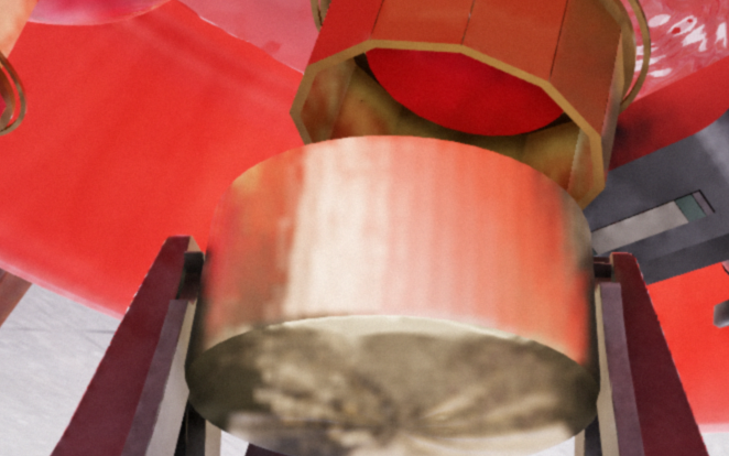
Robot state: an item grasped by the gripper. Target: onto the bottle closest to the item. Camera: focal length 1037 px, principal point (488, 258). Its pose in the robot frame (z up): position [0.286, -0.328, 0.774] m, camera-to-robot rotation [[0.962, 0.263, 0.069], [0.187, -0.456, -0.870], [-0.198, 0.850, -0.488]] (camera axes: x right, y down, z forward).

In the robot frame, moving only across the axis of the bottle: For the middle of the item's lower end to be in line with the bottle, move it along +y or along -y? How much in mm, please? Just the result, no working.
+y, 3.9 mm
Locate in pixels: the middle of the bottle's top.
(446, 151)
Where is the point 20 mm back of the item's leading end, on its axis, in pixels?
(396, 390)
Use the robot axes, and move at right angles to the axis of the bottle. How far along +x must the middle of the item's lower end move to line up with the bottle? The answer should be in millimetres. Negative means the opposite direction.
2.1
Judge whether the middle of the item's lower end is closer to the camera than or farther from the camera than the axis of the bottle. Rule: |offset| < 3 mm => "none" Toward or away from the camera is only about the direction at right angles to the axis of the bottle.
Farther
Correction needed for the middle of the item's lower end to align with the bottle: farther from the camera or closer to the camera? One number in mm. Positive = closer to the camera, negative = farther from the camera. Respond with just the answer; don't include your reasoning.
3.9
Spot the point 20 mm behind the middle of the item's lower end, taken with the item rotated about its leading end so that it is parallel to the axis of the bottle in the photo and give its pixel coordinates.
(363, 386)
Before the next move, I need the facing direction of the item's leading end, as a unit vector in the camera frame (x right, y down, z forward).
[0.01, -0.87, 0.49]
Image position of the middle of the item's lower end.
(404, 243)
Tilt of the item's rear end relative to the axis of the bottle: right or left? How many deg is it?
Right, 11°
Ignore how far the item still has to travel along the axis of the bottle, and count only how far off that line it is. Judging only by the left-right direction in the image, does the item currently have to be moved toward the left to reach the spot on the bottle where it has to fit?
No
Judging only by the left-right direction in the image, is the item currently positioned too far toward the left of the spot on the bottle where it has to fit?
Yes
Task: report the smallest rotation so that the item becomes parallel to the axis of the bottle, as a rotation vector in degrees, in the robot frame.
[1, -11, 0]
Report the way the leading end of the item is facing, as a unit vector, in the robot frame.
[-0.19, -0.02, -0.98]
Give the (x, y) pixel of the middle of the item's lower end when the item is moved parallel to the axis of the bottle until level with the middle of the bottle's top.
(426, 163)
